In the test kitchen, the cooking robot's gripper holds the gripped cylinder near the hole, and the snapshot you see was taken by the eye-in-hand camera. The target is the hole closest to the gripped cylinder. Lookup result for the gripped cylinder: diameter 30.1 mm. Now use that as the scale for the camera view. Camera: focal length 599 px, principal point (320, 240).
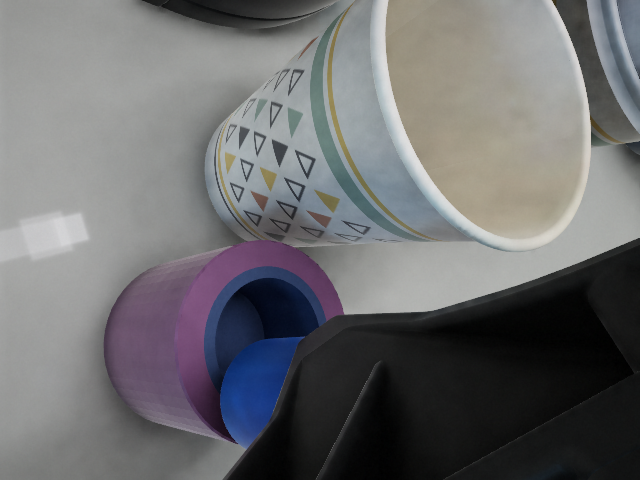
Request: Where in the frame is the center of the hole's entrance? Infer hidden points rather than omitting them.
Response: (270, 340)

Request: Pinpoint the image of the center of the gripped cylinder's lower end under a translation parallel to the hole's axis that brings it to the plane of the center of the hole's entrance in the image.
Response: (256, 393)

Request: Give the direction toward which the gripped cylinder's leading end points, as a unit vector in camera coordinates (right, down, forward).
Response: [-0.56, 0.15, 0.81]

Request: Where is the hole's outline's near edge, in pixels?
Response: (214, 335)

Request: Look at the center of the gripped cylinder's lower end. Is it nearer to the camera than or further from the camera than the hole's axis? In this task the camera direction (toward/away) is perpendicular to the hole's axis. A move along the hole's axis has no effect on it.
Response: nearer

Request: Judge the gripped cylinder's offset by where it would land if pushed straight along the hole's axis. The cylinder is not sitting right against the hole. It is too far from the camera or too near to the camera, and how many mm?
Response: Too near to the camera, by 3.6 mm.

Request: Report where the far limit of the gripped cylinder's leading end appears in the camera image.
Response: (316, 396)

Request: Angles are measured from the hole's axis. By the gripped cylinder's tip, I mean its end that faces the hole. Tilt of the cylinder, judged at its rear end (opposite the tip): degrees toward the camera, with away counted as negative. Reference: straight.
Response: 3°

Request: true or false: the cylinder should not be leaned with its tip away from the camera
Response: true

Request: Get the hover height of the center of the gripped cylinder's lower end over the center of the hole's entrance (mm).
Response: 7.1 mm

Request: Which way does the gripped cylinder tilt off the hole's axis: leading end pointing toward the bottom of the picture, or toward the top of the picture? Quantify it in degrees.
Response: down, 1 degree

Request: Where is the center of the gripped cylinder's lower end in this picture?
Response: (270, 395)
